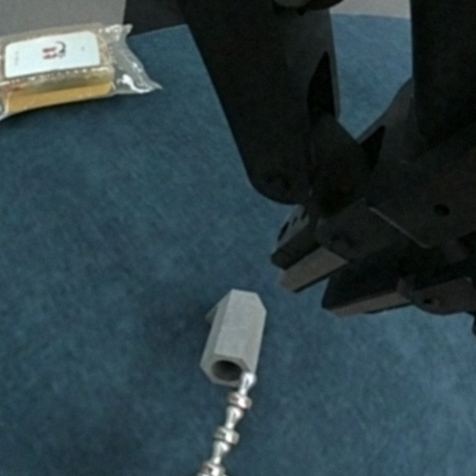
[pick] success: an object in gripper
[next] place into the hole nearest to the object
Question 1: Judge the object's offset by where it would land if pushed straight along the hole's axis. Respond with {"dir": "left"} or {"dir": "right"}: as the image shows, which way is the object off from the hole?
{"dir": "right"}
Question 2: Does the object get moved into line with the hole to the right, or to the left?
left
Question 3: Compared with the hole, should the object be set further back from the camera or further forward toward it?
Further back
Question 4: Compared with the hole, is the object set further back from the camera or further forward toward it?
Further forward
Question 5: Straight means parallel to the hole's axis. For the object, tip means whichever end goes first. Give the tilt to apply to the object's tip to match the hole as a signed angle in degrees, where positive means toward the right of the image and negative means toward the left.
-9°
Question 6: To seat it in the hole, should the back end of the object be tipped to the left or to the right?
right
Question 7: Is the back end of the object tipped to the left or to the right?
left
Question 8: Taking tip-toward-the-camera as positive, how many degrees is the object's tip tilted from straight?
26 degrees
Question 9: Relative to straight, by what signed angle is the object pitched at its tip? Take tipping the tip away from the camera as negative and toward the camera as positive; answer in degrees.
+26°
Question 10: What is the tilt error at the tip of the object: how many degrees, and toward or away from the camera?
26° toward the camera
